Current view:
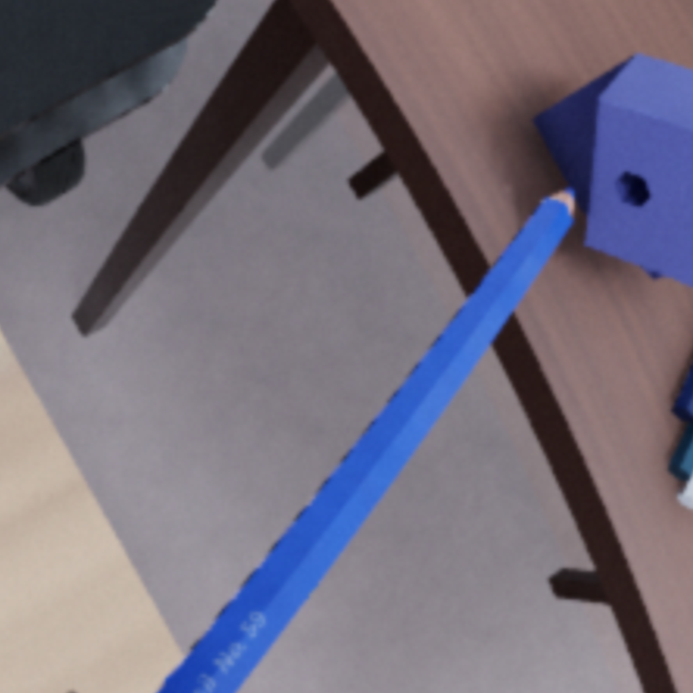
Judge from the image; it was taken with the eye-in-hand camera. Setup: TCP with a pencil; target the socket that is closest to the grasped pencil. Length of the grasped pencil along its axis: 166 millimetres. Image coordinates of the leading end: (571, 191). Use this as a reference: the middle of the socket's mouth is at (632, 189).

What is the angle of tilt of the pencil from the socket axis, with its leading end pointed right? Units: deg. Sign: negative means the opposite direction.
-2
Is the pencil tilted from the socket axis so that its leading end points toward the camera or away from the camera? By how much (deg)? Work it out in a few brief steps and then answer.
If it were straight, the pencil would be seen about 37° from end-on
It's seen about 28° from end-on
Its tail end leans 37 - 28 = 9° toward the camera, so its leading end points away from the camera
=> Away, 9°
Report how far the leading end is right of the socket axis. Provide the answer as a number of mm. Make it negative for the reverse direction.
-9.5
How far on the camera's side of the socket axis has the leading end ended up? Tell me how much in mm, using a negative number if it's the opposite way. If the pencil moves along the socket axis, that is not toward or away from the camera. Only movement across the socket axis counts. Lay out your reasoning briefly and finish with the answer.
Leading end at (571, 191), socket at (632, 189)
Gap along the axis ≈ 18.3 mm
Pushed straight in, it lands at (602, 151)
Its miss has a component of 11.4 px toward the camera
Scale that way ≈ 3.79 px/mm
Offset = 11.4 / 3.79 = 3.0 mm
=> 3.0
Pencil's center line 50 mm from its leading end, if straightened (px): (456, 334)
